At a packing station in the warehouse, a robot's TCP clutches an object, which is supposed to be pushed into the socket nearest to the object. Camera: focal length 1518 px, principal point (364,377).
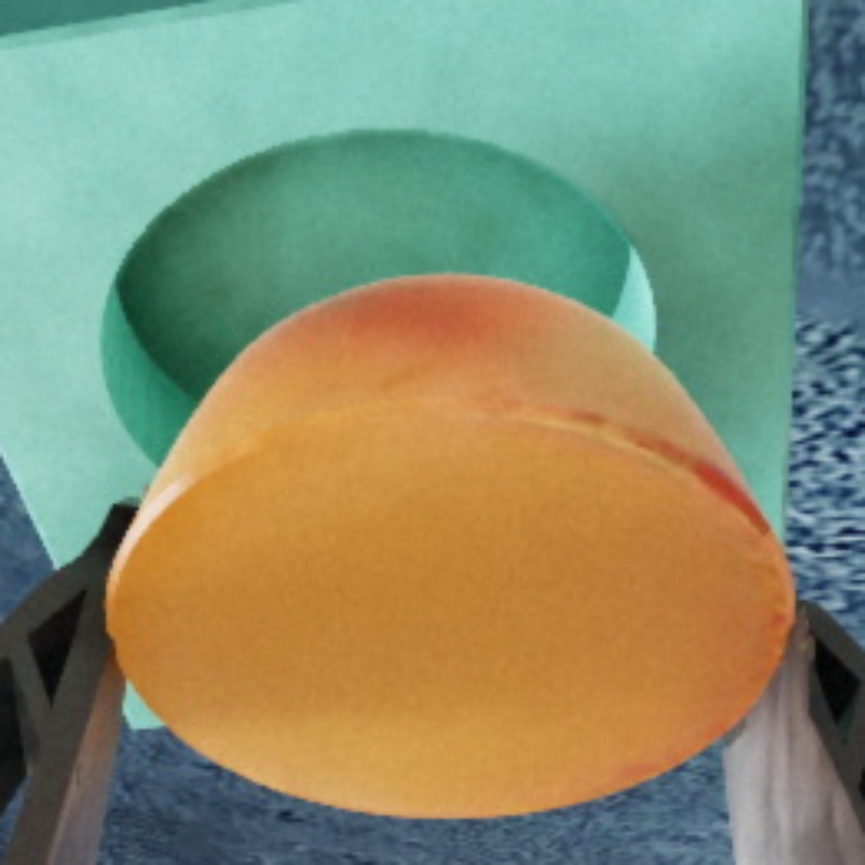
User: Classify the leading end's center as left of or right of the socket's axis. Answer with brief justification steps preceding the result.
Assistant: Leading end at (443,440), socket at (378,360)
Gap along the axis ≈ 7.4 mm
Pushed straight in, it lands at (435,364)
Its miss has a component of 56.0 px right
Scale that way ≈ 14.35 px/mm
Offset = 56.0 / 14.35 = 3.9 mm
Answer: right
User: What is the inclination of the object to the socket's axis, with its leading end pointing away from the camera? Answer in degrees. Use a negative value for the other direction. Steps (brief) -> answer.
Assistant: Leading end at (443,440)
10 mm back along its center line: (445,558)
If it were straight, that would be at (455,557)
The difference has a component of 1.0 px farther from the camera
At about 10.46 px/mm, that's 1.0 / 10.46 = 0.1 mm
Its tail end leans asin(0.1 / 10) = 1° that way, so its leading end points closer to the camera
Answer: -1
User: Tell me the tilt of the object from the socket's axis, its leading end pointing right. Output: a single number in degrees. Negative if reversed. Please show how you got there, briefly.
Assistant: Leading end at (443,440)
10 mm back along its center line: (445,558)
If it were straight, that would be at (455,557)
The difference has a component of 10.2 px left
At about 16.26 px/mm, that's 10.2 / 16.26 = 0.6 mm
Its tail end leans asin(0.6 / 10) = 3° that way, so its leading end points right
Answer: 3
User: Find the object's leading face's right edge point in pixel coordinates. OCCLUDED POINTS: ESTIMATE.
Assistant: (680,431)
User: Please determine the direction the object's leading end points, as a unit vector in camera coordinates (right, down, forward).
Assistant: [0.02, -0.70, 0.72]
